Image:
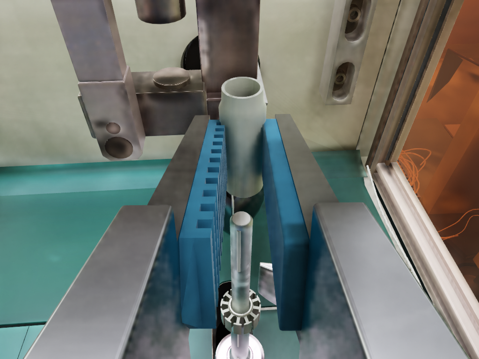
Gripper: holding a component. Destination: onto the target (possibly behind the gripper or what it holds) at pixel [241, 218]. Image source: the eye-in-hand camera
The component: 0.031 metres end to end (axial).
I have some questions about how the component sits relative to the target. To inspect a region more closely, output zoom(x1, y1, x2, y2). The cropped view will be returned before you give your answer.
zoom(120, 90, 350, 320)
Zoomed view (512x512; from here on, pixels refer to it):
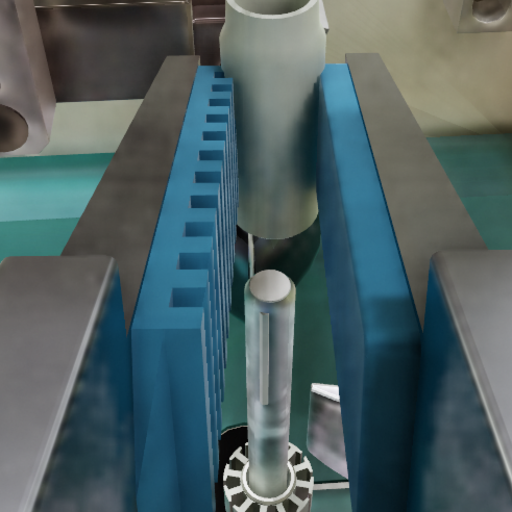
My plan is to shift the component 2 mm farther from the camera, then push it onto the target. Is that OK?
Yes. It's already straight, so go ahead.
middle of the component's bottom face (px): (274, 209)
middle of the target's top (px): (270, 285)
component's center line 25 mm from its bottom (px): (272, 40)
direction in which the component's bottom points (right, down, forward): [0.02, 0.71, 0.71]
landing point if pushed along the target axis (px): (273, 297)
